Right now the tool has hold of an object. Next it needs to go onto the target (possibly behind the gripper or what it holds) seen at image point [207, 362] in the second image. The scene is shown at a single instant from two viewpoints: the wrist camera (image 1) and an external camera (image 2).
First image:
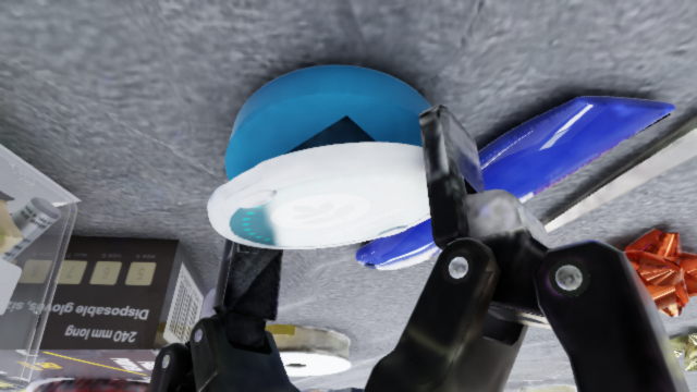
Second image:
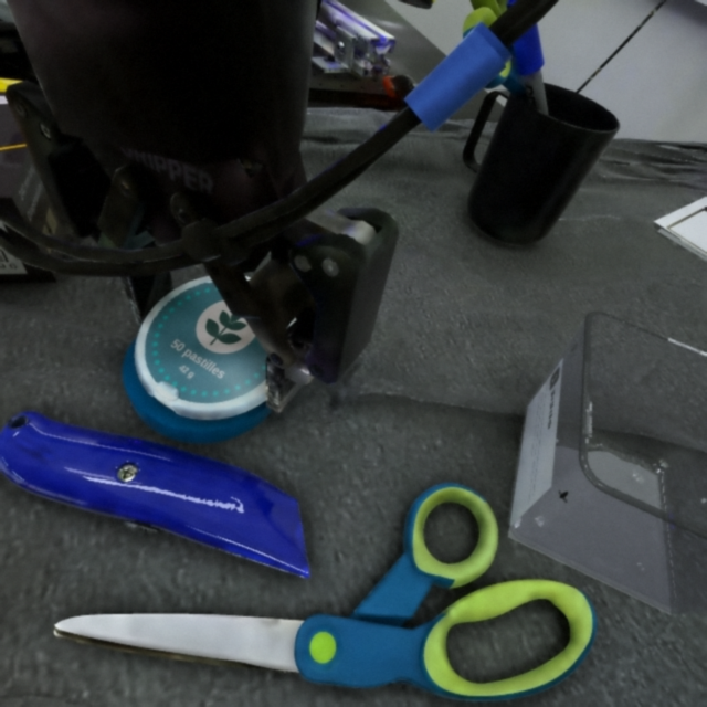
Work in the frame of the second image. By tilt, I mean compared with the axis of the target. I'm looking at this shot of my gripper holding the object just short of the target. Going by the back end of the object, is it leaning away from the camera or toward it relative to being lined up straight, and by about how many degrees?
Toward the camera, 10°
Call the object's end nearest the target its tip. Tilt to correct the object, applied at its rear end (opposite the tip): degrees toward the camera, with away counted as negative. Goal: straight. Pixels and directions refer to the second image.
-10°
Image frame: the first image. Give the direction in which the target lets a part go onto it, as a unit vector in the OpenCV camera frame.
[0.00, -0.82, 0.58]
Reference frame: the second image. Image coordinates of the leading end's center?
[219, 343]
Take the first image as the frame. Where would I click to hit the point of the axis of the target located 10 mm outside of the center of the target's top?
[337, 203]
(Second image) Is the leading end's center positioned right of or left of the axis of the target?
right
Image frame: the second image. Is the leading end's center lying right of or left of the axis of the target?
right
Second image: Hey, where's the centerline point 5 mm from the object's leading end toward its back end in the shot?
[216, 338]
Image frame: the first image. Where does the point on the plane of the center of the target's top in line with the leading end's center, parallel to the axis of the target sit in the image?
[336, 169]
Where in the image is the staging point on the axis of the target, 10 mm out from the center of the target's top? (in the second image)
[206, 350]
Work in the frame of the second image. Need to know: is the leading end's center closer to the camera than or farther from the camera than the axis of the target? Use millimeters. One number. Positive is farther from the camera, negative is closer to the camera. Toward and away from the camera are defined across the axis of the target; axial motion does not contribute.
+0.9
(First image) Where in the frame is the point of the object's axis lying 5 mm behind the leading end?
[337, 216]
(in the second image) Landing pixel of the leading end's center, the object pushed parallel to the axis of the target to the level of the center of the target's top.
[220, 360]
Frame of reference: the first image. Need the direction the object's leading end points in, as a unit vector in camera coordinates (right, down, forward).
[-0.15, -0.92, 0.36]
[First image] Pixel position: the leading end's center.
[335, 202]
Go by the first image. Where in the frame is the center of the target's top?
[337, 179]
